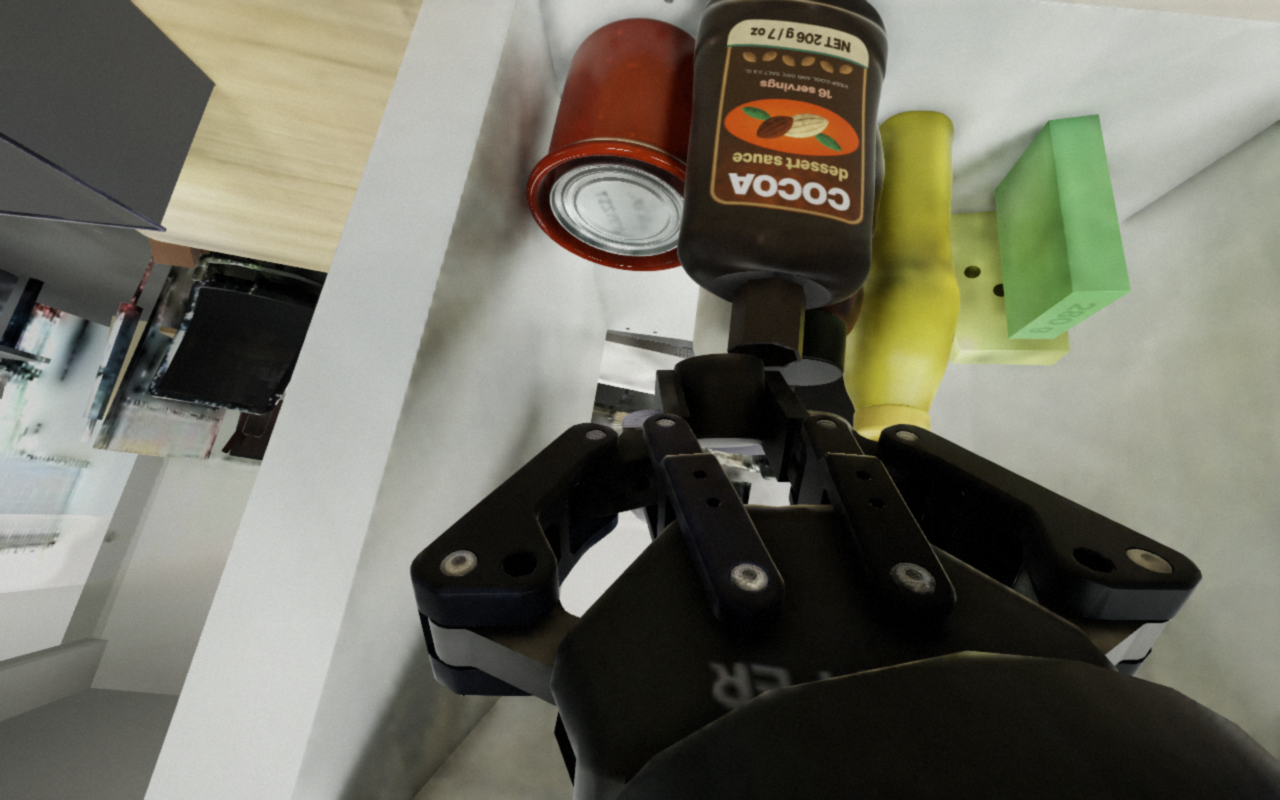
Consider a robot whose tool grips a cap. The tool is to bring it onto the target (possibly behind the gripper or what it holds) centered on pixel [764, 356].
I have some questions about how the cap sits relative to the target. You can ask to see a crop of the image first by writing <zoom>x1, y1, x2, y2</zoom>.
<zoom>570, 250, 840, 520</zoom>
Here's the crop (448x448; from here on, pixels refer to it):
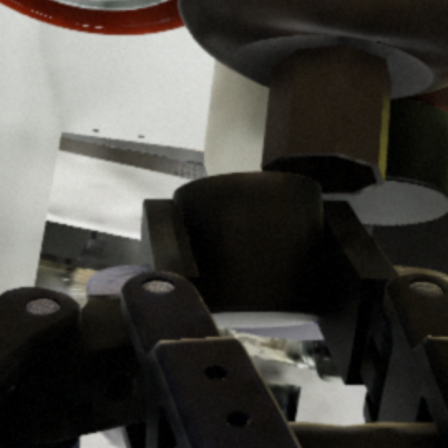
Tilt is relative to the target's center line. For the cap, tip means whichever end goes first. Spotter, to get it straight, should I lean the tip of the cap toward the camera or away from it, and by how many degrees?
Away from the camera, 5°
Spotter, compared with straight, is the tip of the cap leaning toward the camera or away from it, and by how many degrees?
Toward the camera, 5°
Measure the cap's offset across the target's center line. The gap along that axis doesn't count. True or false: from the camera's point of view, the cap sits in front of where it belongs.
True
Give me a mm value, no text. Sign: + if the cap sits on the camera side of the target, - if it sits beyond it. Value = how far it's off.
2.5
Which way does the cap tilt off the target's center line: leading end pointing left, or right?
left
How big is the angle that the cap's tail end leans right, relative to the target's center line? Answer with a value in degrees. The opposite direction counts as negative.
7
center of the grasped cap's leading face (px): x=246, y=192
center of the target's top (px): x=321, y=176
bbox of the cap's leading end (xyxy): [172, 170, 321, 210]
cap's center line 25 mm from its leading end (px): x=249, y=313
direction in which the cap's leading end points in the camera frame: [0.01, -0.98, 0.20]
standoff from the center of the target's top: 0.58 cm
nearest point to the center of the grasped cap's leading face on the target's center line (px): x=319, y=202
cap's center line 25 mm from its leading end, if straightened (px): x=232, y=311
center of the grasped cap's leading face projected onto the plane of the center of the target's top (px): x=248, y=165
